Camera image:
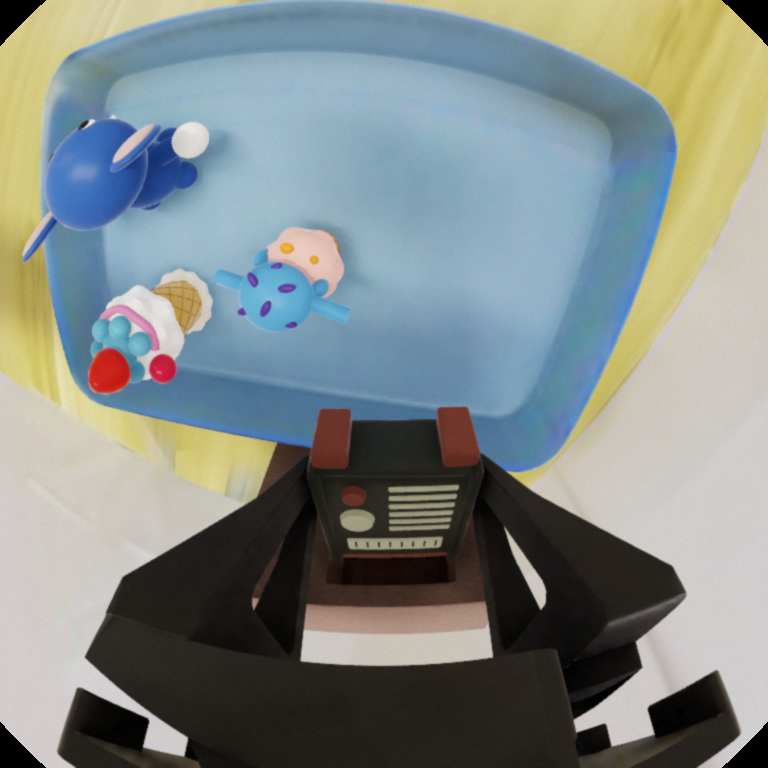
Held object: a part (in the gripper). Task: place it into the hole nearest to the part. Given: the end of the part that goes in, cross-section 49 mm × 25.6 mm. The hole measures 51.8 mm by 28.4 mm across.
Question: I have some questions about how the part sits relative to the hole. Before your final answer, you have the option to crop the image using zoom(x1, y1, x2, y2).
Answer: zoom(270, 380, 520, 630)
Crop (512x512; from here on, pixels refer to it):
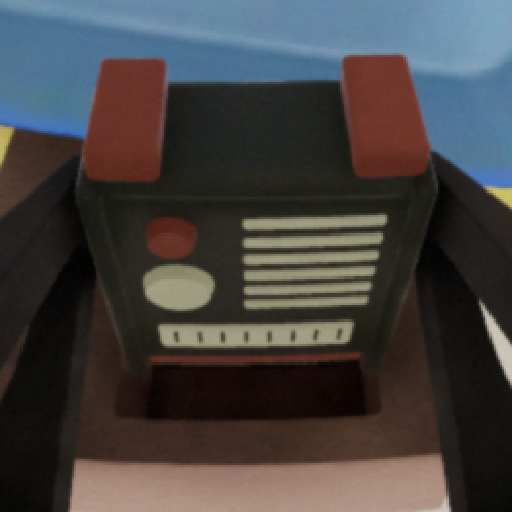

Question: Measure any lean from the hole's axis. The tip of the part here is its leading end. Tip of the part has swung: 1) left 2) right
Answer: 1

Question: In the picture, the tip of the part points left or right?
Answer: left

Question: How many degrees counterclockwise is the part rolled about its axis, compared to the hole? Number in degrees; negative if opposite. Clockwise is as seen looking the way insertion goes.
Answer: +1.5

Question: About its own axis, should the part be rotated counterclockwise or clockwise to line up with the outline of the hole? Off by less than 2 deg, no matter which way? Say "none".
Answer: none

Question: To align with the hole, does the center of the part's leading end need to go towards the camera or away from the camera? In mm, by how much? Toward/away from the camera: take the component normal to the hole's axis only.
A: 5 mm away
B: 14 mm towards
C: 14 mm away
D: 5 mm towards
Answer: D

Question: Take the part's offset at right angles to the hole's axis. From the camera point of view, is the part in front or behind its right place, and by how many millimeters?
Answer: Behind, 5 mm

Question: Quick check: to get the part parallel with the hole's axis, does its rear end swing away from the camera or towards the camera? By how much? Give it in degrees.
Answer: Away, 4.2 deg

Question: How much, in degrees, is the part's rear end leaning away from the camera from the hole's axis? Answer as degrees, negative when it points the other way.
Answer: -4.2

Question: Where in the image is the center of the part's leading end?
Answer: [254, 325]

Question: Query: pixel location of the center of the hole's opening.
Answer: [247, 358]

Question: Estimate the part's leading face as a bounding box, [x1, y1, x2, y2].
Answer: [131, 271, 379, 378]

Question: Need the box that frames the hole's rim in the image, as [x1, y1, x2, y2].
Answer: [112, 296, 381, 417]

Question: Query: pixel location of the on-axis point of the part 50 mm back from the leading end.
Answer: [255, 167]

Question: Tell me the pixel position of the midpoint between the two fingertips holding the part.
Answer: [255, 183]

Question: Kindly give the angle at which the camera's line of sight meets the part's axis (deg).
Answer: 28.4 deg

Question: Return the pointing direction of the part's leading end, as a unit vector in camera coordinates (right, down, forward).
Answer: [0.02, 0.80, 0.59]

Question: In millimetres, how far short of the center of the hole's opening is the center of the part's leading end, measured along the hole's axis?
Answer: 4 mm

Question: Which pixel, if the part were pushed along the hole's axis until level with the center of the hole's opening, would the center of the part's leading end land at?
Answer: [255, 335]

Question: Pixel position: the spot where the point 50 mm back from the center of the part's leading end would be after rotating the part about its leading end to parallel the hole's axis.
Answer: [235, 151]

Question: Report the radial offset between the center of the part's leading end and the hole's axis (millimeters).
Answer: 6 mm
